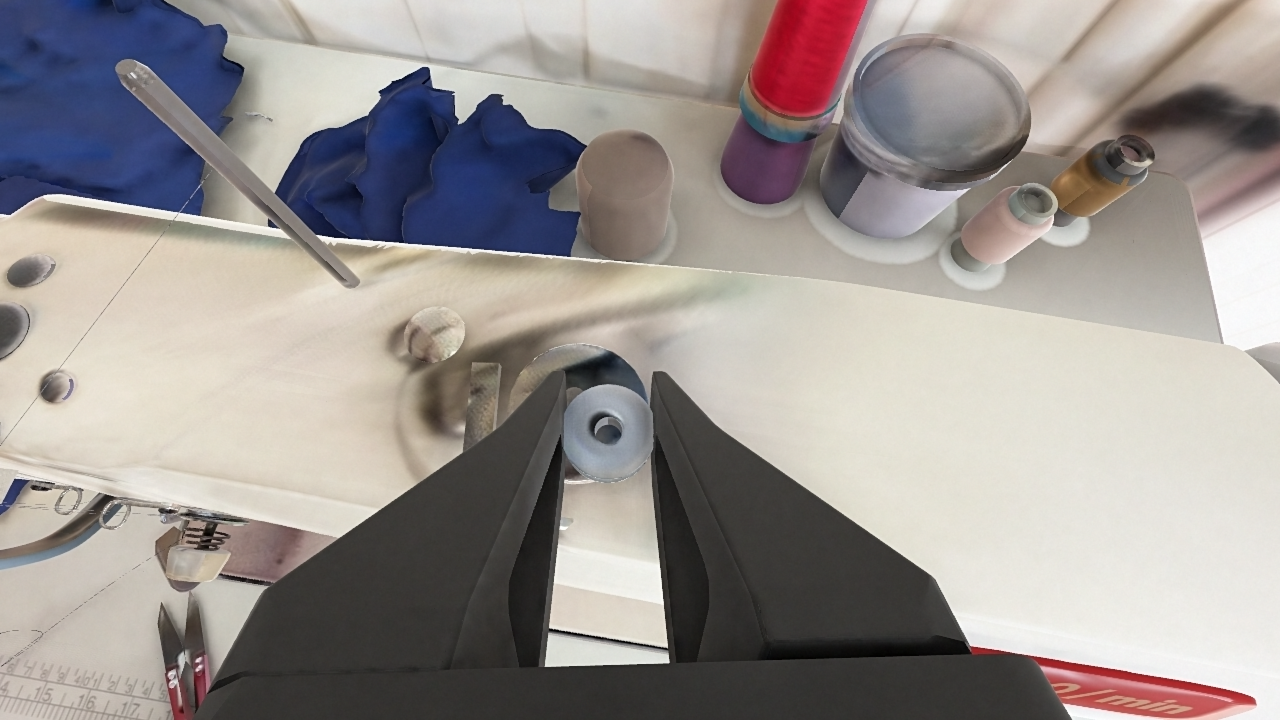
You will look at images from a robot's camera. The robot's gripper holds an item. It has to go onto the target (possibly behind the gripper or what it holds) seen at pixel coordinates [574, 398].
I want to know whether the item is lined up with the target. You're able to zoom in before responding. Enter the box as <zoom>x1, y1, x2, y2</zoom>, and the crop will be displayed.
<zoom>510, 360, 660, 510</zoom>
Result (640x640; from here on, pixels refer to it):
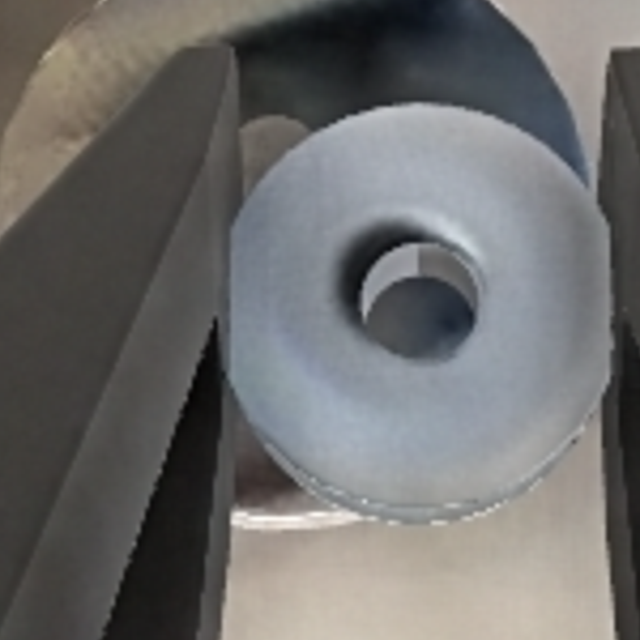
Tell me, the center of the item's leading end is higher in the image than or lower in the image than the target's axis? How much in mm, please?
lower, 9.7 mm
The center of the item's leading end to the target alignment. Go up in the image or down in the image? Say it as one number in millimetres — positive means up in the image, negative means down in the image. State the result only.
9.7
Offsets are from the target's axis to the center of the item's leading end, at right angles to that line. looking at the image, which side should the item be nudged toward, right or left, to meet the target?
left
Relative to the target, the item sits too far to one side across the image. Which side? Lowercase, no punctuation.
right
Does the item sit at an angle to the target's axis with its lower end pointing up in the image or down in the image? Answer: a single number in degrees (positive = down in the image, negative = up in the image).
0
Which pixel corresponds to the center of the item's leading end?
(420, 330)
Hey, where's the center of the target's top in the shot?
(273, 163)
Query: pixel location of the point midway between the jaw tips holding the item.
(421, 139)
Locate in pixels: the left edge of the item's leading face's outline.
(228, 328)
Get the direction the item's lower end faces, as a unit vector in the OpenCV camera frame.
[-0.06, 0.32, 0.95]
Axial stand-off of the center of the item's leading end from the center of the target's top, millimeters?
1.6 mm
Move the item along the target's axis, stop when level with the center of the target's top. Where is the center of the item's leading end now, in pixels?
(420, 335)
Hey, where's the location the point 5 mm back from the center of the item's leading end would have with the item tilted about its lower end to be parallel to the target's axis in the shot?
(418, 313)
